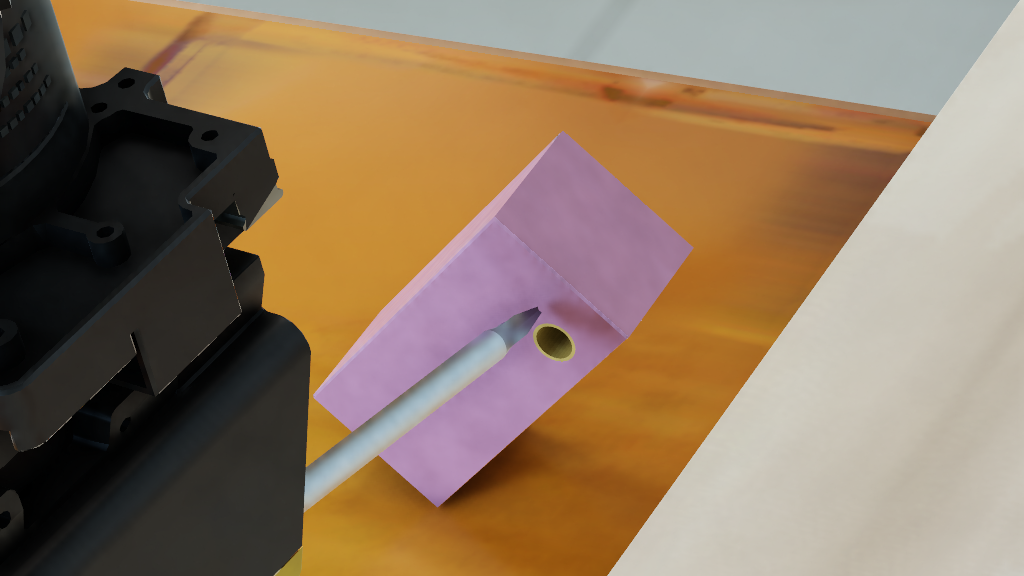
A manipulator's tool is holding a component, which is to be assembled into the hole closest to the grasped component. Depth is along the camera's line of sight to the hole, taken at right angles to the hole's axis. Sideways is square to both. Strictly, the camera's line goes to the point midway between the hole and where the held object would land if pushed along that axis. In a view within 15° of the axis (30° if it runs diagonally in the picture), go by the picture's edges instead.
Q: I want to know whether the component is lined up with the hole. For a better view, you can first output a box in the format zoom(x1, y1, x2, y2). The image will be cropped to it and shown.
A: zoom(370, 150, 640, 420)
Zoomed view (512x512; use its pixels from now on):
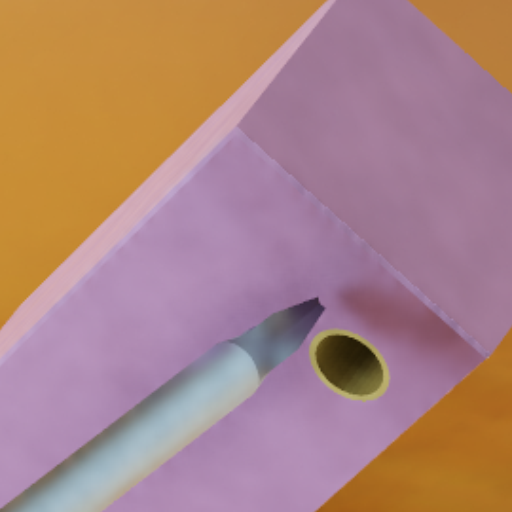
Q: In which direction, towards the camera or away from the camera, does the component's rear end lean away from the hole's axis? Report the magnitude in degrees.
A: Towards, 1°
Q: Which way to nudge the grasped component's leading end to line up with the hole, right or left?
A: Right
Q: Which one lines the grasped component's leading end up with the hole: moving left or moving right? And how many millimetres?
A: Right, 5.6 mm
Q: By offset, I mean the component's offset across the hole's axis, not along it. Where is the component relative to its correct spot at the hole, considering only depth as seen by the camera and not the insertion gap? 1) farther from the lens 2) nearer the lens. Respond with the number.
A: 2
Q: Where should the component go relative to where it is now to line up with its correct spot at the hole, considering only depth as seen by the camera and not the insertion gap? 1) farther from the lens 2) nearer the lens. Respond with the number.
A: 1
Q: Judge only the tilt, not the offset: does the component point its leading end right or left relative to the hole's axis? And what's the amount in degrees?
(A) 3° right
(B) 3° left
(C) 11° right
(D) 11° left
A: C
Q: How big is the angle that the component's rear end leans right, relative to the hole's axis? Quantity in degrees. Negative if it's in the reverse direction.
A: -11
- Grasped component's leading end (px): [317, 305]
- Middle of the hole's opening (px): [349, 365]
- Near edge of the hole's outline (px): [364, 344]
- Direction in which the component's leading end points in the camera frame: [0.58, -0.44, 0.68]
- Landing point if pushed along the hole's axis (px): [328, 291]
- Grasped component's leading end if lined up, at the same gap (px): [339, 378]
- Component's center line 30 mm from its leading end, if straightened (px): [167, 503]
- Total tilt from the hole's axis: 11°
